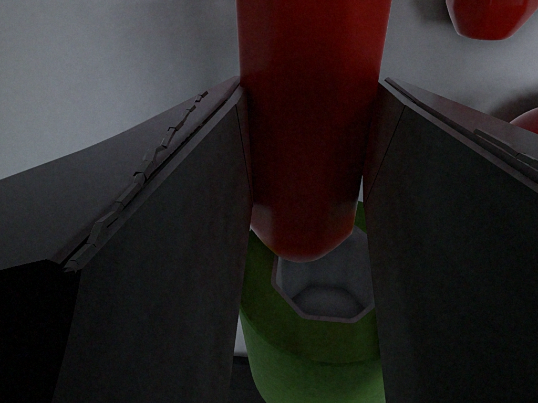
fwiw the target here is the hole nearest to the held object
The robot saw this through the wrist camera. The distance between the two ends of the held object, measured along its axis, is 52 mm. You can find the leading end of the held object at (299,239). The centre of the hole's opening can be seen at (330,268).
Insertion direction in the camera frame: [0.05, 0.66, 0.75]
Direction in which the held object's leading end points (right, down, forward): [0.01, 0.73, 0.68]

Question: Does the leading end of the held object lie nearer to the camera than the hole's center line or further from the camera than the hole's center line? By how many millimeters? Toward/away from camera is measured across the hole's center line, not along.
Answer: 5 mm further

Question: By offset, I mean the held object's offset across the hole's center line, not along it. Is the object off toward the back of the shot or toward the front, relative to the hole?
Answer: Toward the back
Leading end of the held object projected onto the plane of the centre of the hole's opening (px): (299,241)
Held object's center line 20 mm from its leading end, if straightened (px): (299,156)
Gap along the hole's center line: 1 mm
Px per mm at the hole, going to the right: 6.0

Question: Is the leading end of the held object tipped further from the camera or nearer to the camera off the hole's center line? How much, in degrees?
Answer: 6° nearer
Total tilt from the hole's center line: 6°
